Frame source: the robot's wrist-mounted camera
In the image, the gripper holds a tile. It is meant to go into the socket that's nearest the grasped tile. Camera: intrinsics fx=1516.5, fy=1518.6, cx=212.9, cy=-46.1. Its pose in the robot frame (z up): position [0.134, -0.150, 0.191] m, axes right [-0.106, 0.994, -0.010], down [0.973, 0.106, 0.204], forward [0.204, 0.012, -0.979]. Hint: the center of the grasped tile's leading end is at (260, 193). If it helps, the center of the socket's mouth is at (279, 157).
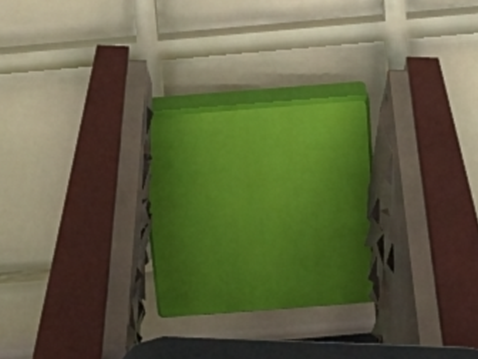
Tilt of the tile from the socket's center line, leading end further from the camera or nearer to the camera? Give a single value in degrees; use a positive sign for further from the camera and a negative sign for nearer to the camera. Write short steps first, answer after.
If it were straight, the tile would be seen about 21° from end-on
It's seen about 26° from end-on
Its rear end leans 26 - 21 = 5° further from the camera, so its leading end points nearer to the camera
=> -5
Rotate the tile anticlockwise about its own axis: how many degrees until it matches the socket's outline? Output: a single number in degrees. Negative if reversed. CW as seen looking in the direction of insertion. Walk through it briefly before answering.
Across its leading end, its midline runs from (148, 201) to (371, 184)
Matched to the socket, that would run from (148, 200) to (371, 186)
So it's rolled about 1° anticlockwise
=> -1
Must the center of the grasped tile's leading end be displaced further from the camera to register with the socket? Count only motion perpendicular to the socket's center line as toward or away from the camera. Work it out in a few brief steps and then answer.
Leading end at (260, 193), socket at (279, 157)
Gap along the axis ≈ 3.2 mm
Pushed straight in, it lands at (259, 183)
Its miss has a component of 25.0 px further from the camera
Scale that way ≈ 8.03 px/mm
Offset = 25.0 / 8.03 = 3.1 mm
=> No
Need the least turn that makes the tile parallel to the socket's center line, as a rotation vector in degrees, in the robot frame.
[1, -6, 0]
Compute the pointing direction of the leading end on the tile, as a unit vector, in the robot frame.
[-0.10, -0.02, -1.00]
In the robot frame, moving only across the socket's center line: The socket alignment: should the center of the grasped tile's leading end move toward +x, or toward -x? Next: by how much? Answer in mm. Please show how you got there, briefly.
Move to the right ≈ 2.6 mm, along [-0.18, 0.98, 0.00]
Move further from the camera ≈ -3.1 mm, along [0.98, 0.18, 0.00]
x: 2.6 × -0.18 + -3.1 × 0.98 = -3.5 mm
=> -x, 3.5 mm
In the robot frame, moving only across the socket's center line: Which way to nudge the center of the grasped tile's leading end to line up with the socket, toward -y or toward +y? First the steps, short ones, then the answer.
Move to the right ≈ 2.6 mm, along [-0.18, 0.98, 0.00]
Move further from the camera ≈ -3.1 mm, along [0.98, 0.18, 0.00]
y: 2.6 × 0.98 + -3.1 × 0.18 = 2.0 mm
=> +y
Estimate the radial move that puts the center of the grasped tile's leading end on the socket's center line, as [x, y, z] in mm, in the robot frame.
[-3.6, 2.0, 0.0]
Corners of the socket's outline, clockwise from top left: (157, 55), (387, 40), (398, 255), (175, 269)
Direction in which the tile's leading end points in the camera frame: [0.00, -0.30, 0.95]
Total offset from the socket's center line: 4.1 mm
